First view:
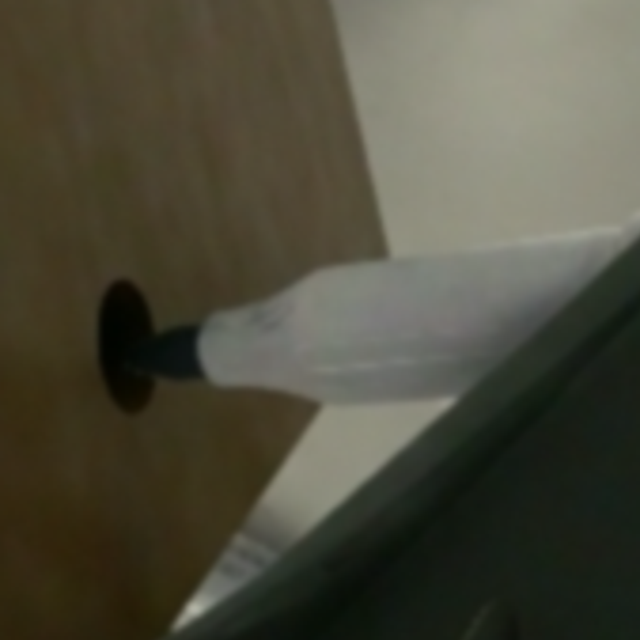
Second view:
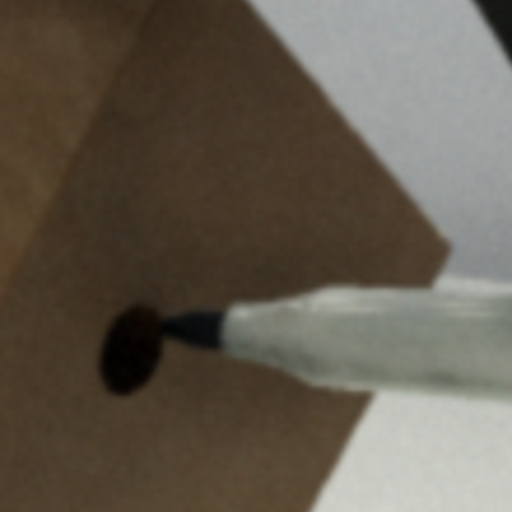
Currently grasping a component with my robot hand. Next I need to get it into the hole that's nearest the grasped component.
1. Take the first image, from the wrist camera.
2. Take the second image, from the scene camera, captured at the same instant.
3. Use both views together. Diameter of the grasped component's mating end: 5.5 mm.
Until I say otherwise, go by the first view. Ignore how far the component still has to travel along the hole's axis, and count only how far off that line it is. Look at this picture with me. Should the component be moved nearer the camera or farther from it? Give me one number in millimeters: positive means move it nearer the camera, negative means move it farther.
-2.7 mm
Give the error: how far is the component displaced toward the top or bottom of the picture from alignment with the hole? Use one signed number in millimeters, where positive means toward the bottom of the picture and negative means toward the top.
+0.8 mm
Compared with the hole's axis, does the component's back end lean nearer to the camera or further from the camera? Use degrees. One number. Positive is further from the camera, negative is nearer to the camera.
-14
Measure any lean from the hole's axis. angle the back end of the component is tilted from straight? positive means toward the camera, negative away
+14°
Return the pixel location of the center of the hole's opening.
(128, 346)
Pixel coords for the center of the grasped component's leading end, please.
(127, 359)
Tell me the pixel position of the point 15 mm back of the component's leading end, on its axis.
(334, 337)
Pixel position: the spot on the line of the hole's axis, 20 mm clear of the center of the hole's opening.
(441, 316)
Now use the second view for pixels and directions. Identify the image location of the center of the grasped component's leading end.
(159, 326)
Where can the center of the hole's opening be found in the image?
(132, 350)
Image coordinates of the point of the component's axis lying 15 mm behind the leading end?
(325, 336)
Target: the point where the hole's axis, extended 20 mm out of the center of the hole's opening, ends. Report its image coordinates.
(324, 409)
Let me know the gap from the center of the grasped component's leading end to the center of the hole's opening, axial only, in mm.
1.1 mm
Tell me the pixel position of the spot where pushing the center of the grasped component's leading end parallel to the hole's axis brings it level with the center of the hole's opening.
(149, 323)
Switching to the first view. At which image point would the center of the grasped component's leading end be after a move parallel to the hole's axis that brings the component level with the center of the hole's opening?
(109, 361)
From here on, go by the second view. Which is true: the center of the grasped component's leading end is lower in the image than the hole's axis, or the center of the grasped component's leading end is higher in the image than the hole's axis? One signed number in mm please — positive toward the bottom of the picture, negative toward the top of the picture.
-2.7
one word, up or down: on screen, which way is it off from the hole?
up
